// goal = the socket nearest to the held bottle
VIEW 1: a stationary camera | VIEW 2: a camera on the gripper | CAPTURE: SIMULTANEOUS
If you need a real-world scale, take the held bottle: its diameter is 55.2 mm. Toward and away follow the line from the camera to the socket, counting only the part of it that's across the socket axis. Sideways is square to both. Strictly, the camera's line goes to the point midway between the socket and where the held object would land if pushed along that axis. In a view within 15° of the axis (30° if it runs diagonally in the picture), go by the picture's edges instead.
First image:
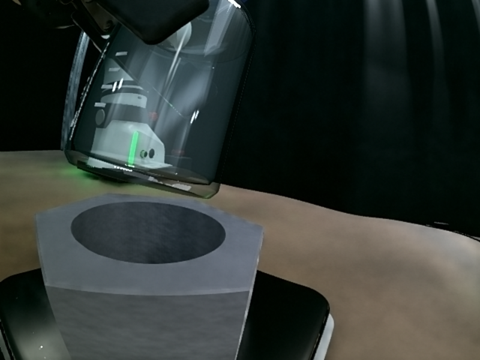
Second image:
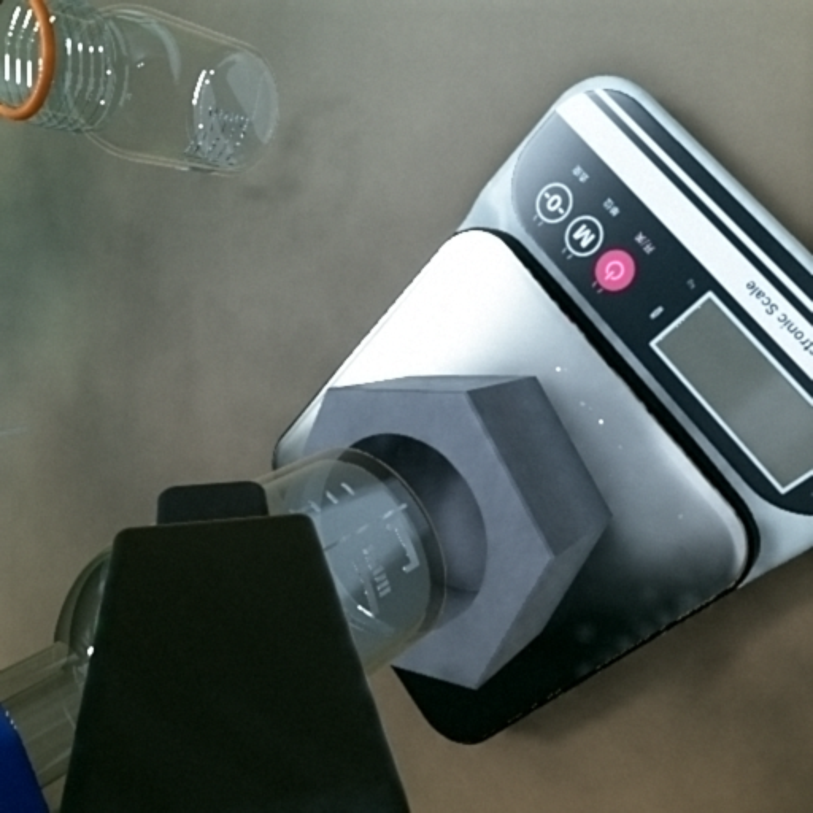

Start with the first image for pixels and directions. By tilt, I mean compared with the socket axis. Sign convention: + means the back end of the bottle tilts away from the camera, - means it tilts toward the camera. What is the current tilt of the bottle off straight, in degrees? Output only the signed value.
+10
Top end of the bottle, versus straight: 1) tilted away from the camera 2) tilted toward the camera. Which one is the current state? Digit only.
1
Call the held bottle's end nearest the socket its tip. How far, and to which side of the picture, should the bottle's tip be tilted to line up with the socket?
10° to the right
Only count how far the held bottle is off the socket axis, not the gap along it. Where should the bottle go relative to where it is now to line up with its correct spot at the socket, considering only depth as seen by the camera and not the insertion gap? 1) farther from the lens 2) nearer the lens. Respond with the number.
1
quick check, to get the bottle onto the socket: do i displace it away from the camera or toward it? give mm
away from the camera, 2.7 mm
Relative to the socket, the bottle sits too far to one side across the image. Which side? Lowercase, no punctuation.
left
